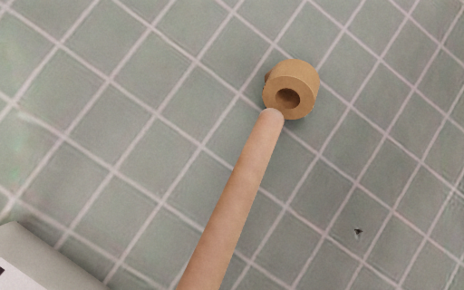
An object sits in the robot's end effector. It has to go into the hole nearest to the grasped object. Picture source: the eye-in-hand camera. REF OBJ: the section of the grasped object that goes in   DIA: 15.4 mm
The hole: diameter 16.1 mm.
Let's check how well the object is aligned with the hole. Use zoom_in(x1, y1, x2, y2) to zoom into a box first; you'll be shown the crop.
zoom_in(230, 70, 350, 190)
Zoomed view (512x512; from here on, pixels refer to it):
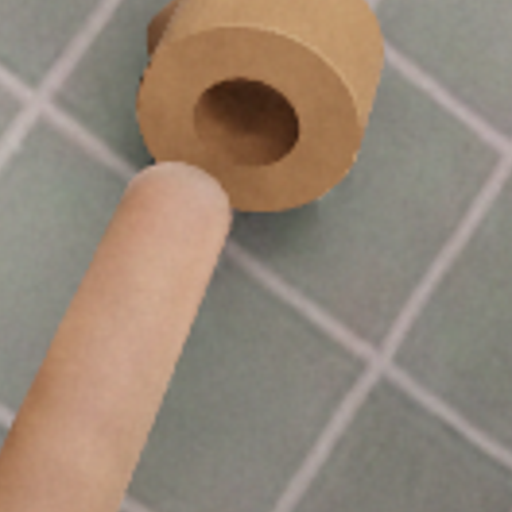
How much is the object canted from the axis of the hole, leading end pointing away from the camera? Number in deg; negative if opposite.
-1
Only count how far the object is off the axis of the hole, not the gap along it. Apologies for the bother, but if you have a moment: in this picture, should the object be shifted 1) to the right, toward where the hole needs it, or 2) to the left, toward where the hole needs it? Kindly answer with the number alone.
1
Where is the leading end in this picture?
(183, 194)
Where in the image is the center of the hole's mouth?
(245, 123)
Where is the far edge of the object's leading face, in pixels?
(171, 226)
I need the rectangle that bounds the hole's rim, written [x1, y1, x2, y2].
[192, 78, 299, 167]
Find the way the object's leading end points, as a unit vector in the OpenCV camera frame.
[0.35, -0.68, 0.65]
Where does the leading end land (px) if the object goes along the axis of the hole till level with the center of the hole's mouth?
(218, 111)
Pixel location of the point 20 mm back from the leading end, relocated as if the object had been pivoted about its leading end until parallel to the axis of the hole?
(145, 286)
